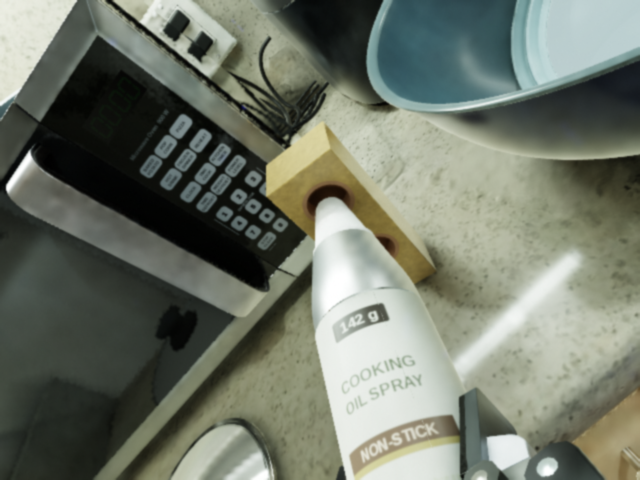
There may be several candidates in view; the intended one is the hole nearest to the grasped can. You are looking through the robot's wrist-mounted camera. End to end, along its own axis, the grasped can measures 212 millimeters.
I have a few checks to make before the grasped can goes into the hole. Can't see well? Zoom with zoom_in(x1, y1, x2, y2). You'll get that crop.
zoom_in(270, 140, 430, 300)
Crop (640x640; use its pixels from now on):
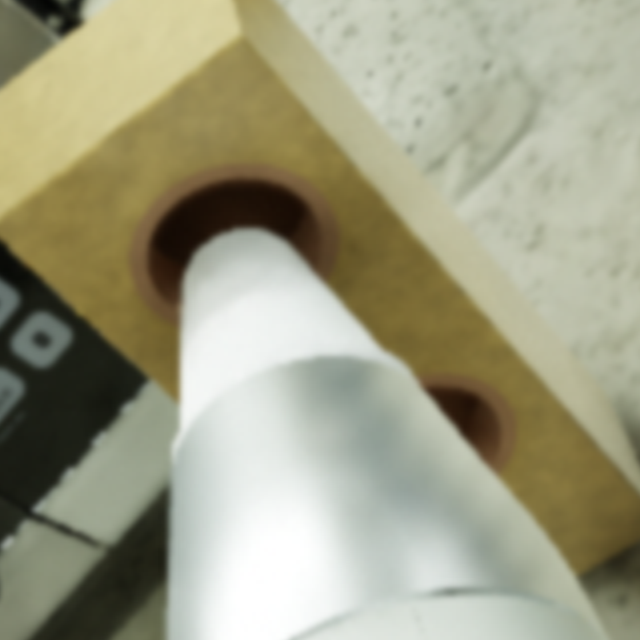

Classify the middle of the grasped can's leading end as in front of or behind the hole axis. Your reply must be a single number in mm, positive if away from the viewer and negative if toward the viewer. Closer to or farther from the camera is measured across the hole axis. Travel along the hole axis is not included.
+0.4

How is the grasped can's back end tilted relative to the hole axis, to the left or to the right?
Right

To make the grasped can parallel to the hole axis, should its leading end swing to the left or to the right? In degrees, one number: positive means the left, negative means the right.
-4

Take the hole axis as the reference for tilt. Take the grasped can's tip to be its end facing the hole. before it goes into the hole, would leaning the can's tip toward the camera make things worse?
yes

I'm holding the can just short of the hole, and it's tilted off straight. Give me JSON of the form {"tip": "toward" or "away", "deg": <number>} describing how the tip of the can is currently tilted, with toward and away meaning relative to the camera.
{"tip": "toward", "deg": 4}

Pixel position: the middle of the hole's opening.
(234, 252)

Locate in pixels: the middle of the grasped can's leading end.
(237, 266)

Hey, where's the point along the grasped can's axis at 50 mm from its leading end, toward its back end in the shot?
(316, 493)

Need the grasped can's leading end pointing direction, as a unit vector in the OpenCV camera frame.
[-0.19, -0.67, 0.72]

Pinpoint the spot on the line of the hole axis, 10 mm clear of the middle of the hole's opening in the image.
(242, 289)

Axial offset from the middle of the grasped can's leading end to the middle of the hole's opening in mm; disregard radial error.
3.2 mm

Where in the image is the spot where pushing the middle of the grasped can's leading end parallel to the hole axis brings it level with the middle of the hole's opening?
(235, 254)

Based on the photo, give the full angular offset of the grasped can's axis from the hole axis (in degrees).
6°
